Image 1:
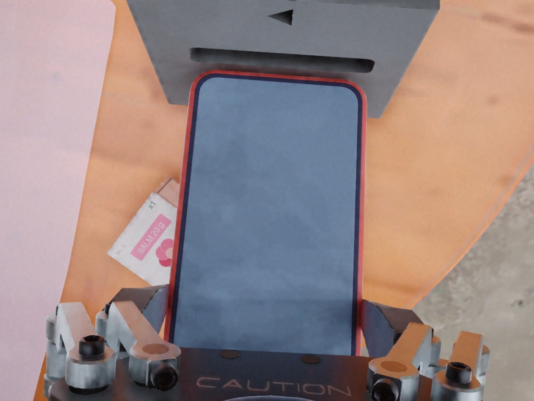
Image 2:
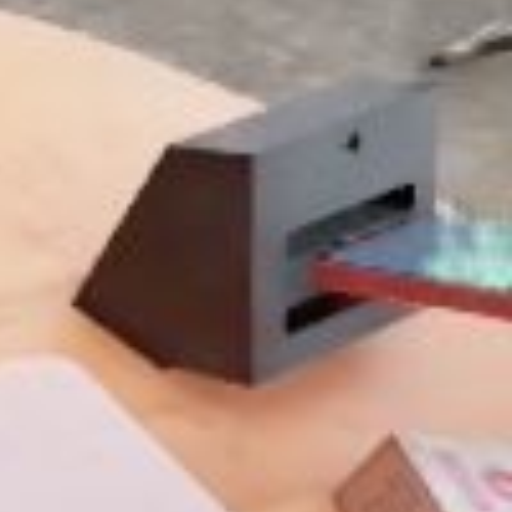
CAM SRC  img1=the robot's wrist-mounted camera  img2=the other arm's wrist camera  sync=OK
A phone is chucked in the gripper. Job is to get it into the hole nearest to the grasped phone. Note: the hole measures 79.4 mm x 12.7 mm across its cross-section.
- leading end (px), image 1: [279, 78]
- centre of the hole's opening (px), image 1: [281, 60]
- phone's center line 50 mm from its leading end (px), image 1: [272, 185]
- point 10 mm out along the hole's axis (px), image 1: [279, 81]
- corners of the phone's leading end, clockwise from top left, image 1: [204, 67], [355, 78], [351, 88], [206, 77]
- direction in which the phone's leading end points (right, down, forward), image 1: [0.07, -0.97, 0.24]
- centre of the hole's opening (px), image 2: [351, 220]
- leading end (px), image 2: [359, 246]
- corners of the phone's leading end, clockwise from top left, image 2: [305, 256], [412, 214], [411, 237], [304, 279]
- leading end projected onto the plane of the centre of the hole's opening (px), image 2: [350, 245]
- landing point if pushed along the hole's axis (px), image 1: [280, 72]

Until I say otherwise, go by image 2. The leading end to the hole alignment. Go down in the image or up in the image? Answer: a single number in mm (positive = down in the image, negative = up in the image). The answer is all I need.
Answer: -10.3

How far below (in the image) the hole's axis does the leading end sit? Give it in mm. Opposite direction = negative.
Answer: 10.3

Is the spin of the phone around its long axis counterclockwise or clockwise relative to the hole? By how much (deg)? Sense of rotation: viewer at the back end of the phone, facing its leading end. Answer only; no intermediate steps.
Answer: clockwise, 1°

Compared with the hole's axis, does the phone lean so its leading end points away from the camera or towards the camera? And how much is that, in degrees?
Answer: 0°

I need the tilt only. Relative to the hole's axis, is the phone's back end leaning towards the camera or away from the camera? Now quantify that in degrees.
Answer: 0°

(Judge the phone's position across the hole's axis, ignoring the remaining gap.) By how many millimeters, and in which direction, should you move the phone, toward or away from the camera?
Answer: 4.2 mm toward the camera
